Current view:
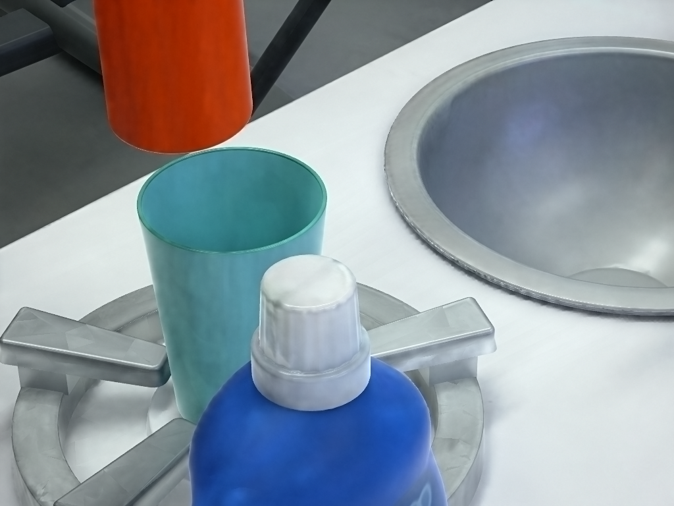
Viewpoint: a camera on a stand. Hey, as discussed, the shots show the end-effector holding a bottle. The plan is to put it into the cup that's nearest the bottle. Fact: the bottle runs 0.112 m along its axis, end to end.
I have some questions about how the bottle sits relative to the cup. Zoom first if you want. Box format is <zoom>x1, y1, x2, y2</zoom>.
<zoom>40, 0, 460, 420</zoom>
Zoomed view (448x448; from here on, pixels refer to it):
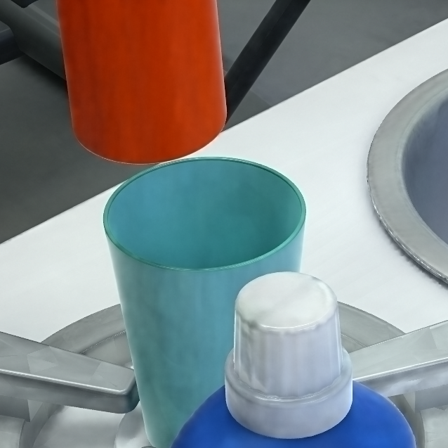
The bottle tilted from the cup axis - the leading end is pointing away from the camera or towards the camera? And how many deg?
away, 1 degree
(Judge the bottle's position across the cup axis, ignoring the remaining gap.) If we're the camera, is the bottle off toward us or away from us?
toward us
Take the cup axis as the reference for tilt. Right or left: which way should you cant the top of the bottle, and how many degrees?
Right, 2 degrees
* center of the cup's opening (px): (204, 211)
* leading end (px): (150, 122)
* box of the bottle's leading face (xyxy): [73, 81, 227, 166]
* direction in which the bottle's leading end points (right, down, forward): [0.04, 0.79, 0.61]
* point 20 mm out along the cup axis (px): (200, 141)
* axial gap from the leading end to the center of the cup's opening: 3.18 cm
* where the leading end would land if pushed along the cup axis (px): (158, 237)
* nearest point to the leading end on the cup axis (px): (198, 98)
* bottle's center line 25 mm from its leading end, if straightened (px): (143, 26)
